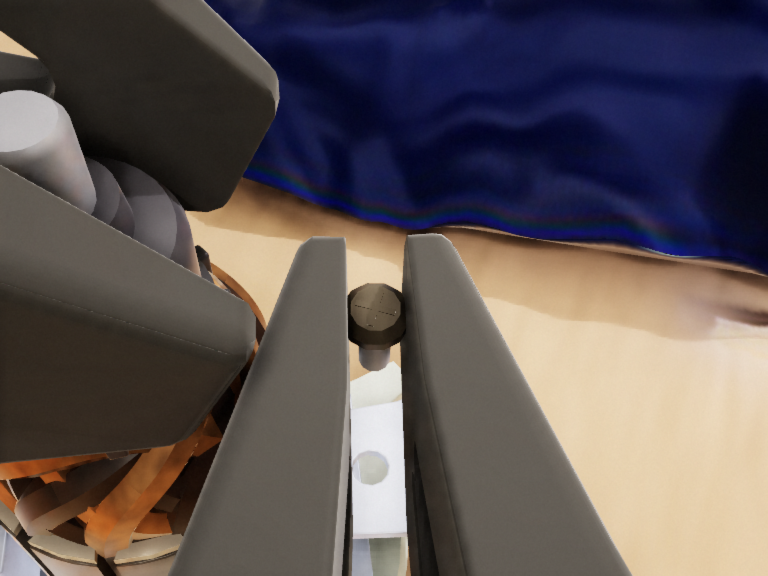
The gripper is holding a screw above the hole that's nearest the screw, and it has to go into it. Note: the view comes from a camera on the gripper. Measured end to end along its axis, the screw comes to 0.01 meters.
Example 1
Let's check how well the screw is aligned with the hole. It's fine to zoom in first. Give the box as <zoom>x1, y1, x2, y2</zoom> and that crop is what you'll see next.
<zoom>190, 166, 600, 576</zoom>
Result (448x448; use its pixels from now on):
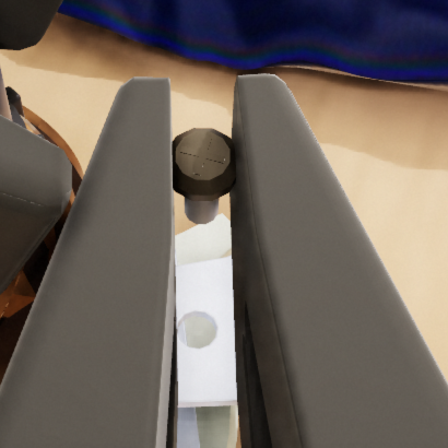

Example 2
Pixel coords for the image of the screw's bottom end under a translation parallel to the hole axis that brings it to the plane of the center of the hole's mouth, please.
(192, 344)

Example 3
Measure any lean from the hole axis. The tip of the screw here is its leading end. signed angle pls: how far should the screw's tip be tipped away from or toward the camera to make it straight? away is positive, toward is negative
-7°

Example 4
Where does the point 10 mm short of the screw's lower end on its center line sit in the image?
(202, 154)

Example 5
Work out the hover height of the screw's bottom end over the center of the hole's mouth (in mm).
27.3 mm

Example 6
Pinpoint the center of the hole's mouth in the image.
(196, 329)

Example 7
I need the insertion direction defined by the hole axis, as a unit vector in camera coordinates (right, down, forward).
[-0.04, 0.58, 0.81]

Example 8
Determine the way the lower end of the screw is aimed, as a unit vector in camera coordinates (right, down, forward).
[-0.02, 0.48, 0.88]

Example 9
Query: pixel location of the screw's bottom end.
(201, 211)

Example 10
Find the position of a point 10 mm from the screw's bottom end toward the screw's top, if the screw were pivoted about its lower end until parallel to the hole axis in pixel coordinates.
(205, 140)

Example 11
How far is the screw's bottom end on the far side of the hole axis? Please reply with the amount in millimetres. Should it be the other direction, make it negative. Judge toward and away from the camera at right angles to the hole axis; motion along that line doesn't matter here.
-1.7

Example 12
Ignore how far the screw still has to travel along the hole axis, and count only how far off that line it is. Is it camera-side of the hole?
Yes.

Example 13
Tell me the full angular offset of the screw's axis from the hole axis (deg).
7°
